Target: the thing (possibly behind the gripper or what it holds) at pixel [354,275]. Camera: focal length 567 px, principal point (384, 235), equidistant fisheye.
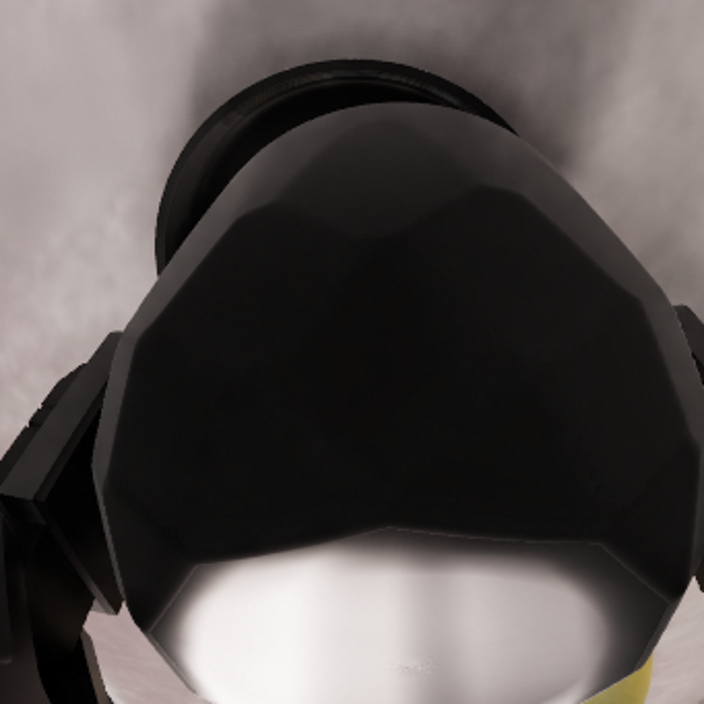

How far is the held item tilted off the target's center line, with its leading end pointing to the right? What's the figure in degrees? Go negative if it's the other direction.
0
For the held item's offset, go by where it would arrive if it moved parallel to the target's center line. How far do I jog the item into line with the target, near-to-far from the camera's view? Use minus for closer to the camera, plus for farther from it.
-3 mm
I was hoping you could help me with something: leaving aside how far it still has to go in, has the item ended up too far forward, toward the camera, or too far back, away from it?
back
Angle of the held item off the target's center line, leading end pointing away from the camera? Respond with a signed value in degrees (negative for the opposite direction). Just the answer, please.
-2
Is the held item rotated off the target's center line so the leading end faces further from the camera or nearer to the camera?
nearer
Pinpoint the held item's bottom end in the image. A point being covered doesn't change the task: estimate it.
(398, 312)
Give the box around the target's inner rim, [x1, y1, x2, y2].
[164, 71, 551, 432]
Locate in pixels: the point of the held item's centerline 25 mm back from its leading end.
(401, 397)
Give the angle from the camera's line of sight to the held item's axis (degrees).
29
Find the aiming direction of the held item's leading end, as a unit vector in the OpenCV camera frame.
[0.00, -0.37, 0.93]
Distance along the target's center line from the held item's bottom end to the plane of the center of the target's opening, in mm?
10 mm
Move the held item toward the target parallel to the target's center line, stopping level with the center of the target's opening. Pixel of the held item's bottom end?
(397, 289)
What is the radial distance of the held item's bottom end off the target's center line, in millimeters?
9
